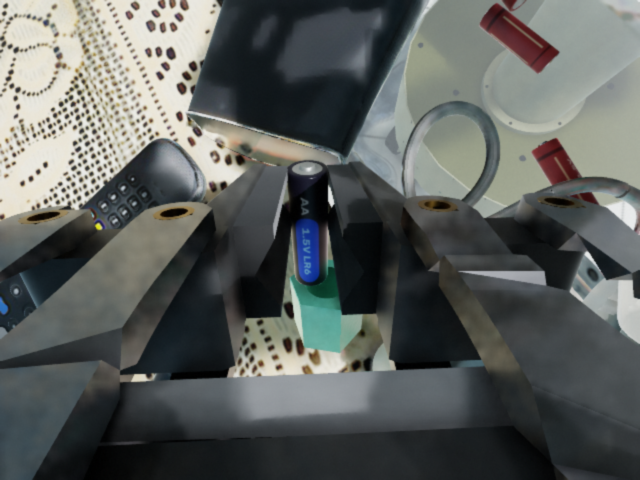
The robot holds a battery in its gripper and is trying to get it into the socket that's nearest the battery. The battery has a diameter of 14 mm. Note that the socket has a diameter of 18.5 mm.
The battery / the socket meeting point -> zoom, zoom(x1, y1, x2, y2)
zoom(190, 130, 390, 330)
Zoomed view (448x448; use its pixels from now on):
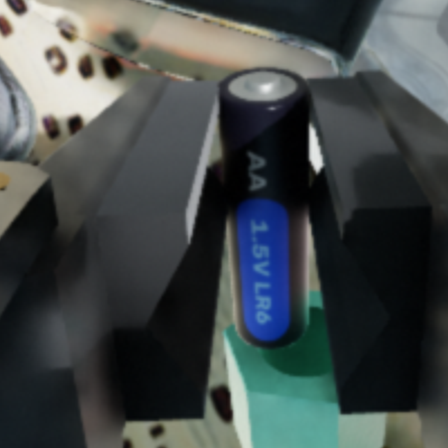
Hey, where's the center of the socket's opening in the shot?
[306, 339]
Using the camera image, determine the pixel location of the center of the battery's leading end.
[271, 324]
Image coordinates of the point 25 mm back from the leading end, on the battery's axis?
[267, 217]
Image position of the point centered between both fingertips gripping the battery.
[265, 150]
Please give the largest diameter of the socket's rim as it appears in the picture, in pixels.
97
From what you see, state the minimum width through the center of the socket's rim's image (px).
71
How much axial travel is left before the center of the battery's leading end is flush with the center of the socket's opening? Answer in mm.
2.7 mm
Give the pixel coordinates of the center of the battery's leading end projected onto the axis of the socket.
[305, 330]
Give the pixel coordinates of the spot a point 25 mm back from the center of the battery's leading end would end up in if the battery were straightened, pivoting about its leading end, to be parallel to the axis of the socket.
[265, 219]
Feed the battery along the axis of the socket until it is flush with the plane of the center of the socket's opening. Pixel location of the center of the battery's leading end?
[272, 334]
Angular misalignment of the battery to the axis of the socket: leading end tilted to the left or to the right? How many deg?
1 degree left
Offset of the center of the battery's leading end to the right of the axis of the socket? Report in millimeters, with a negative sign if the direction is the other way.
-6.5
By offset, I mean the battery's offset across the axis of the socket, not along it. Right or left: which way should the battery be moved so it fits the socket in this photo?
right
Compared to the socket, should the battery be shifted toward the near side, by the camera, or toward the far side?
Toward the near side, 1.7 mm.
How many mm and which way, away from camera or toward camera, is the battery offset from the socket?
1.7 mm away from the camera.
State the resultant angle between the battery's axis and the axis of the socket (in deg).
1
